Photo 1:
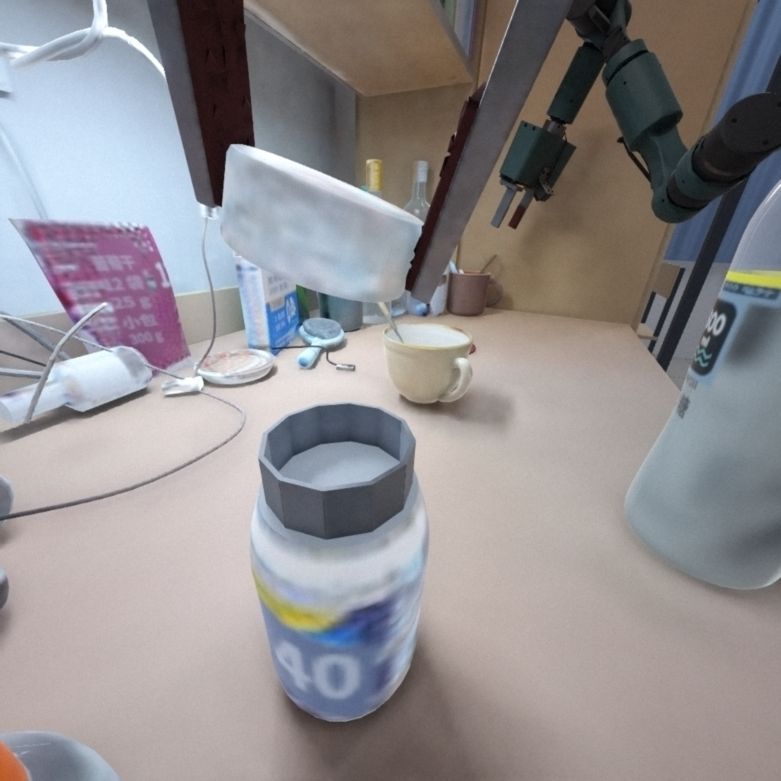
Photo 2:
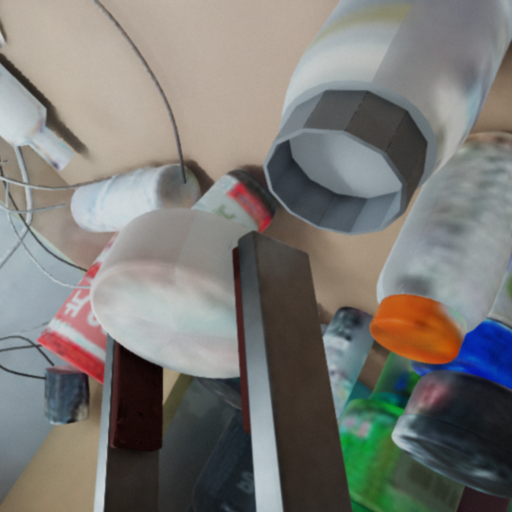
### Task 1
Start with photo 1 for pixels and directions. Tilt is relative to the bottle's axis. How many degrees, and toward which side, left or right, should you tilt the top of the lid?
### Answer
17 degrees, left
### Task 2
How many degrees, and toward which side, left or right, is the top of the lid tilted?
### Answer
17 degrees, right
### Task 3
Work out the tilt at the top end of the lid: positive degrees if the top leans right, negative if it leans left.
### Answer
+17°
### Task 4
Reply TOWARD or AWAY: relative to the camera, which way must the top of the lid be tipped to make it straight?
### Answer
AWAY
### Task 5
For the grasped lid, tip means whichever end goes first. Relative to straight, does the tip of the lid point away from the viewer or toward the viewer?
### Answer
away
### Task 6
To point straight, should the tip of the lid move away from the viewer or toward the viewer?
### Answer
toward
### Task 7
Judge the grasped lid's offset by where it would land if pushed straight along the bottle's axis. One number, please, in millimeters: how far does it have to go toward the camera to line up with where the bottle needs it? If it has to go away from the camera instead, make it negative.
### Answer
+20 mm
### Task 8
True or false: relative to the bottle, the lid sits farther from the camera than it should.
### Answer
True
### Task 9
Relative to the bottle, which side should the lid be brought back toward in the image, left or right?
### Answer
Right
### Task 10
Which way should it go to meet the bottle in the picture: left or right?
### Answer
Right
